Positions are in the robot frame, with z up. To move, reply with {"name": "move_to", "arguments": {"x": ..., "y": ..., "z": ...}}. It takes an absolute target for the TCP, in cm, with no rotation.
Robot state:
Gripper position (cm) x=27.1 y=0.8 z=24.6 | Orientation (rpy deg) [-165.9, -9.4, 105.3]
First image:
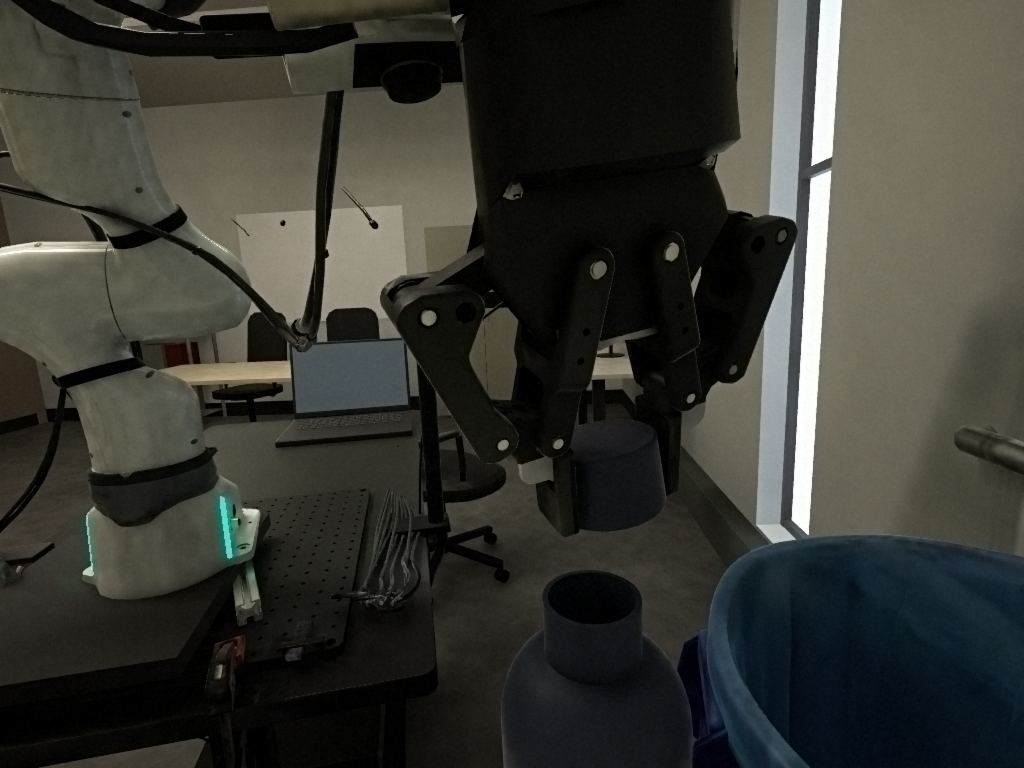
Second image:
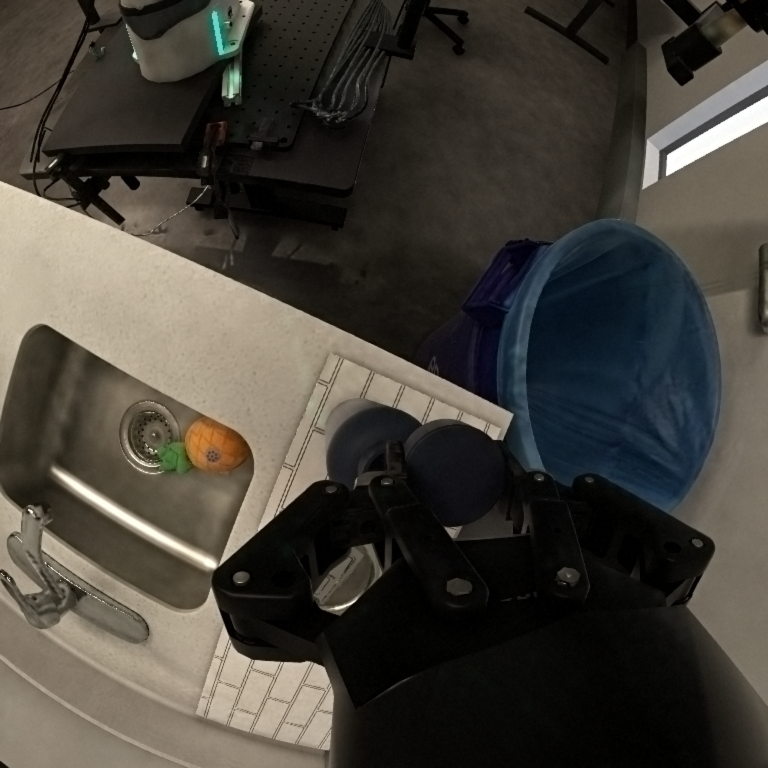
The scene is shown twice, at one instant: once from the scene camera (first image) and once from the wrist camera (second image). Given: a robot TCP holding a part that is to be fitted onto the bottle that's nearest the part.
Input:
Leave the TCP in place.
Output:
{"name": "move_to", "arguments": {"x": 27.1, "y": 0.8, "z": 24.6}}
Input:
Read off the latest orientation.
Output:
[-165.9, -9.4, 105.3]
